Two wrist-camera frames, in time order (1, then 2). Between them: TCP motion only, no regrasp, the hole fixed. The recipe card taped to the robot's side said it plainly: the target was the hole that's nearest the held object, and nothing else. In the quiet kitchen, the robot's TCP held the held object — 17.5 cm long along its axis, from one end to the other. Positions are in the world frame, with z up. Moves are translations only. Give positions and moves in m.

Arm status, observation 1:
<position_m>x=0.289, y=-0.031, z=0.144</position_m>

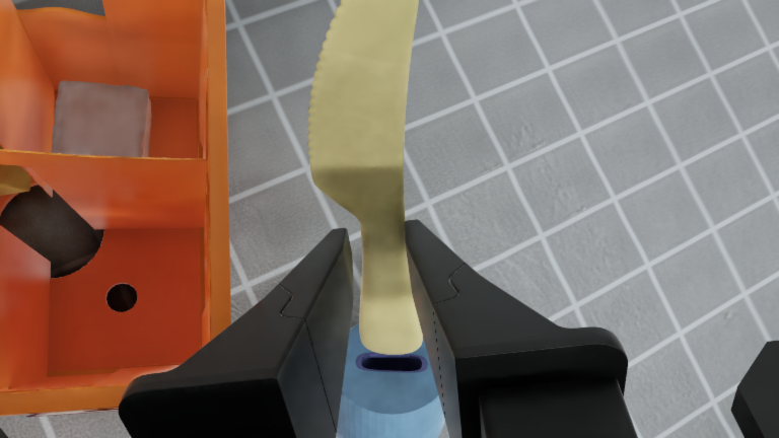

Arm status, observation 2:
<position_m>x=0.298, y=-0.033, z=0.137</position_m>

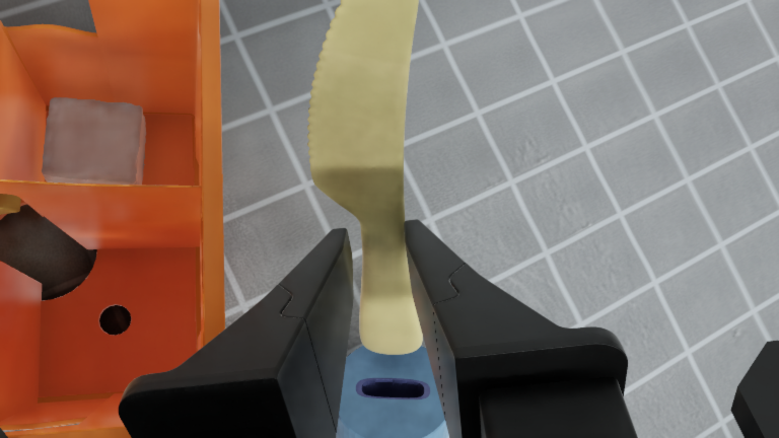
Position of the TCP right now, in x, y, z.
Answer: x=0.298, y=-0.033, z=0.137
